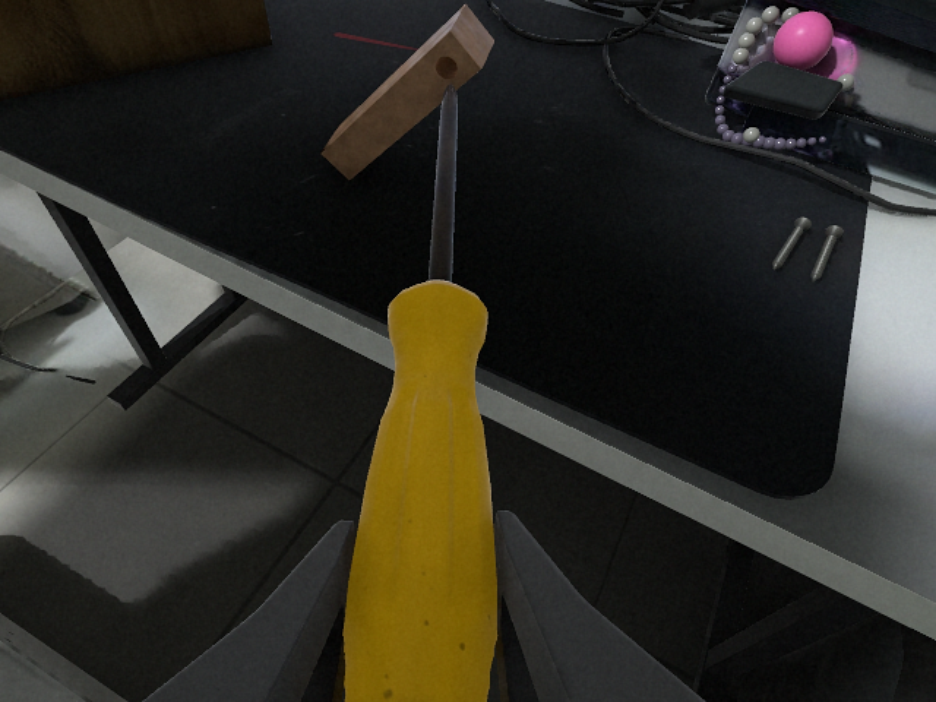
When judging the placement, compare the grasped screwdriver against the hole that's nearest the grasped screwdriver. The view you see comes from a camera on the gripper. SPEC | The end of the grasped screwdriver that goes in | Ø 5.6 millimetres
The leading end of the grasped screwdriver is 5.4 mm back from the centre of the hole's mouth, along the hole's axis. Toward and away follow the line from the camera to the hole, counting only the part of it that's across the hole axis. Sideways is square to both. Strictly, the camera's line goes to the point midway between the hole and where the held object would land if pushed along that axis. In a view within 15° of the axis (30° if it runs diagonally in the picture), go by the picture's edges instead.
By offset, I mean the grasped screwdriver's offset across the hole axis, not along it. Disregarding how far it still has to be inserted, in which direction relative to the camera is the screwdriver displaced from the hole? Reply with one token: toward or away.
away
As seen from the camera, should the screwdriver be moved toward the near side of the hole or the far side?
near
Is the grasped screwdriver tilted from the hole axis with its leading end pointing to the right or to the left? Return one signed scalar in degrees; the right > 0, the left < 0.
-11.4
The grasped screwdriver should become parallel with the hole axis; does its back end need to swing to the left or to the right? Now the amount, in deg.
11.4° left
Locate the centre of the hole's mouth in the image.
(446,67)
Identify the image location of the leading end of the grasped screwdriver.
(450,84)
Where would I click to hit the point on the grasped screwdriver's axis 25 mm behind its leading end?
(448,121)
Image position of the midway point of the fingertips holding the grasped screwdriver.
(424,541)
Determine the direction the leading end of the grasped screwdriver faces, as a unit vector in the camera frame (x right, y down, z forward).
[0.01, -0.79, 0.61]
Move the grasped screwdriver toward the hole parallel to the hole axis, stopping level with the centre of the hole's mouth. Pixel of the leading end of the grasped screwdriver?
(454,77)
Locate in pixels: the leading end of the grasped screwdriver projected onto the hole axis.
(442,74)
